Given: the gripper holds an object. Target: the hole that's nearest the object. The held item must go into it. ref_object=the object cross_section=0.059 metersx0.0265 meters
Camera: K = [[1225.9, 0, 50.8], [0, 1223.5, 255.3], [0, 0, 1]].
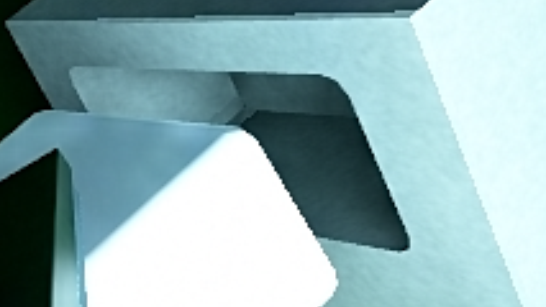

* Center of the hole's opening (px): [221, 150]
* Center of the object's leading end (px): [179, 181]
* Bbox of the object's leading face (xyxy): [45, 104, 349, 280]
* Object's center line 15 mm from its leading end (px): [103, 249]
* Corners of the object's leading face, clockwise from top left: [45, 104], [255, 121], [349, 280], [126, 224]
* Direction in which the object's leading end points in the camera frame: [0.73, -0.64, 0.25]
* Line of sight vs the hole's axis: 60.4°
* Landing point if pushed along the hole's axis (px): [219, 146]
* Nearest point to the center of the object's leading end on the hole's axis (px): [181, 186]

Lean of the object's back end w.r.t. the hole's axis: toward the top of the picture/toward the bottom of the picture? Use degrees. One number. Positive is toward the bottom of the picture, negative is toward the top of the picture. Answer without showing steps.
0.1

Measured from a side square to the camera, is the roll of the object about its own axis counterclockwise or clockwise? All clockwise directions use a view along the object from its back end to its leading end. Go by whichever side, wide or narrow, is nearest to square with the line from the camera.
Clockwise

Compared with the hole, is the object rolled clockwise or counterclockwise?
Counterclockwise

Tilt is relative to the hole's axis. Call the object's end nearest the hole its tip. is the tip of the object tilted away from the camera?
no

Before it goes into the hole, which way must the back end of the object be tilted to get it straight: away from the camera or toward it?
The back end must be tilted 6.2° toward the camera.
